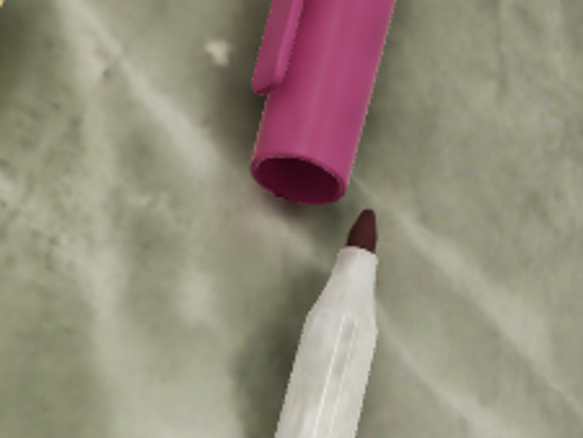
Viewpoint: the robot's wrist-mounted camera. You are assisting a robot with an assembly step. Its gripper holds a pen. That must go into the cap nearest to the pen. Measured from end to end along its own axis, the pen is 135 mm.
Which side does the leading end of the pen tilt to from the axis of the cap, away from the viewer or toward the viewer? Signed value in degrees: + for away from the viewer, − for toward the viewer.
1
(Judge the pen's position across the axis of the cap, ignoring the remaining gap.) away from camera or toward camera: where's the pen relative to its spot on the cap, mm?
away from camera, 1.7 mm
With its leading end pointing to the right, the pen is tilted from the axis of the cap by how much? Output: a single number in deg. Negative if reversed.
0
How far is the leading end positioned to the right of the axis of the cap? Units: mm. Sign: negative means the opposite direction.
8.4
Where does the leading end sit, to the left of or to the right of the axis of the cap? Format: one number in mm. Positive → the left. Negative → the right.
-8.4
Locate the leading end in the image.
(369, 209)
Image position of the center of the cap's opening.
(297, 180)
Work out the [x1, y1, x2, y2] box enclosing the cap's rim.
[256, 157, 339, 202]
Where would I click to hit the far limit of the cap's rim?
(294, 200)
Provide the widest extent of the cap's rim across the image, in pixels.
86
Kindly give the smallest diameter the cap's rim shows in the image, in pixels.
41
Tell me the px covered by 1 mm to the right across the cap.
9.2
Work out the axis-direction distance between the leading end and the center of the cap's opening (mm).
0.4
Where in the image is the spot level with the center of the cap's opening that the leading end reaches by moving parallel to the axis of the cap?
(370, 206)
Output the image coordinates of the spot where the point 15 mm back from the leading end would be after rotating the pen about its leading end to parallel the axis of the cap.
(339, 336)
